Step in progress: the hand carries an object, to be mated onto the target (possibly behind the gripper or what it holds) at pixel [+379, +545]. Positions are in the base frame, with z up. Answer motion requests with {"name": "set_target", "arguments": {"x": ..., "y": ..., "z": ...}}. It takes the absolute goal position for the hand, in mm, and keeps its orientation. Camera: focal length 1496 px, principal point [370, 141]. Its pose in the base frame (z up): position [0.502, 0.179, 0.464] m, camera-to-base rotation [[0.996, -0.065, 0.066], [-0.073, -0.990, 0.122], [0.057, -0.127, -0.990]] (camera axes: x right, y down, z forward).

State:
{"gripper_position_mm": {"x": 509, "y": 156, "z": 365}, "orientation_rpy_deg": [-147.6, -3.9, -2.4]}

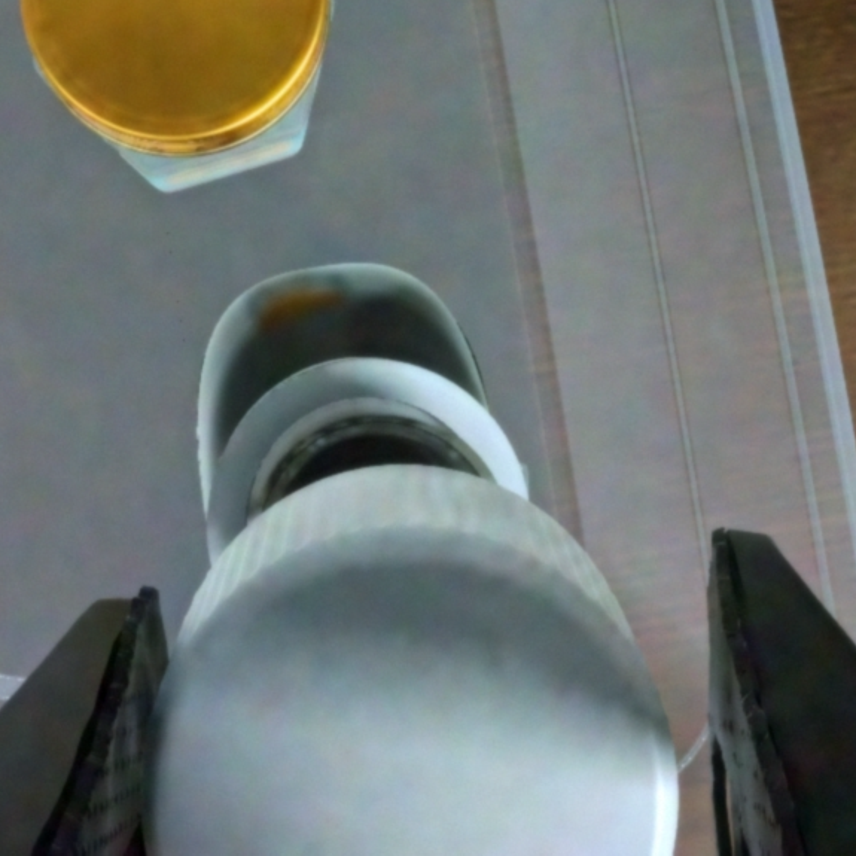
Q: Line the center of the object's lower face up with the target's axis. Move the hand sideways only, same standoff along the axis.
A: {"name": "set_target", "arguments": {"x": 509, "y": 162, "z": 365}}
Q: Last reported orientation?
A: [-147.6, -3.9, -2.4]
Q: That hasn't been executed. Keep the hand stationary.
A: {"name": "set_target", "arguments": {"x": 509, "y": 156, "z": 365}}
